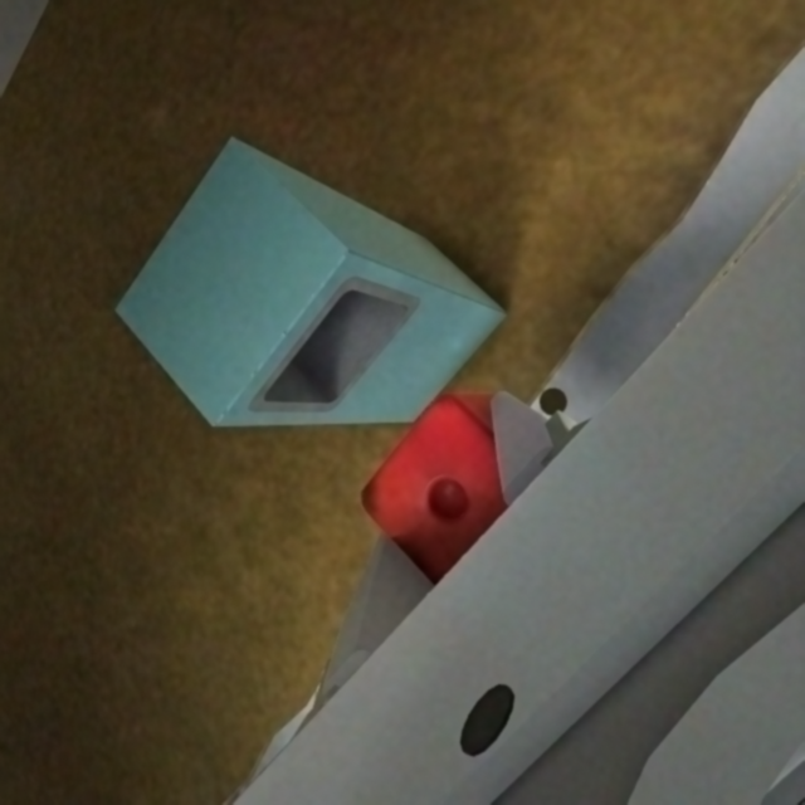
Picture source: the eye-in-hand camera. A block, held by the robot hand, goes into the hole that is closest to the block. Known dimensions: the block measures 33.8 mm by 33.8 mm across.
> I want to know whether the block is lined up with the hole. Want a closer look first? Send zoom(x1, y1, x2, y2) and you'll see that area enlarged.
zoom(170, 160, 610, 600)
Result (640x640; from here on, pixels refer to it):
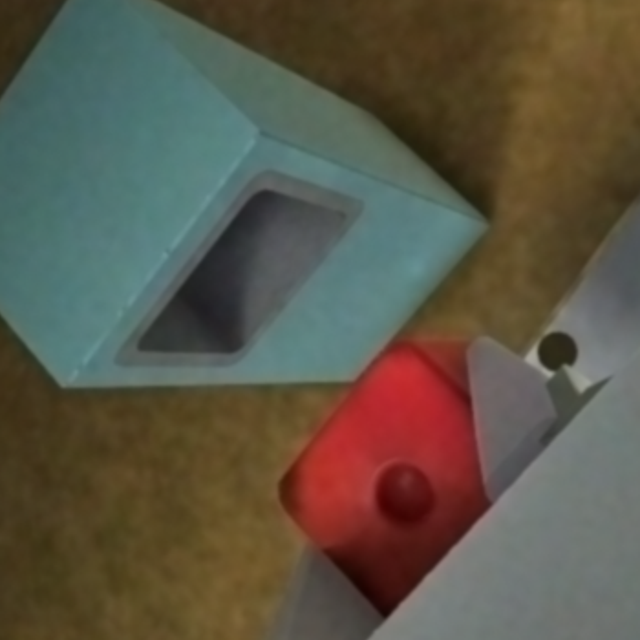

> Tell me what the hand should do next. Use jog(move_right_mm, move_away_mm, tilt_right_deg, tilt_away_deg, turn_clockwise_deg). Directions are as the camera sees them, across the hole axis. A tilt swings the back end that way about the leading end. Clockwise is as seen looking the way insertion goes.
jog(0.0, 0.0, -1, 0, 2)

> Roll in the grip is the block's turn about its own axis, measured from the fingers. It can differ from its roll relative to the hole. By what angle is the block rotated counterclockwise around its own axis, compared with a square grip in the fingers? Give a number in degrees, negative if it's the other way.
5

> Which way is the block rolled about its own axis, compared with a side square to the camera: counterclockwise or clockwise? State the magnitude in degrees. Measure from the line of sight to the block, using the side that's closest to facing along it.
19 degrees counterclockwise
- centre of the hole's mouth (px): (247, 279)
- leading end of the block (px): (371, 408)
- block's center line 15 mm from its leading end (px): (435, 473)
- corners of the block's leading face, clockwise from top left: (393, 332), (469, 333), (353, 470), (262, 492)
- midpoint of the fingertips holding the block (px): (437, 465)
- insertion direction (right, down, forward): [-0.66, -0.68, 0.32]
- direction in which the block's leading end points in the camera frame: [-0.67, -0.67, 0.32]

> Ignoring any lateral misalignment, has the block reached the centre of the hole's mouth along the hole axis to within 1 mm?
no
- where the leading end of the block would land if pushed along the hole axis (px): (247, 279)
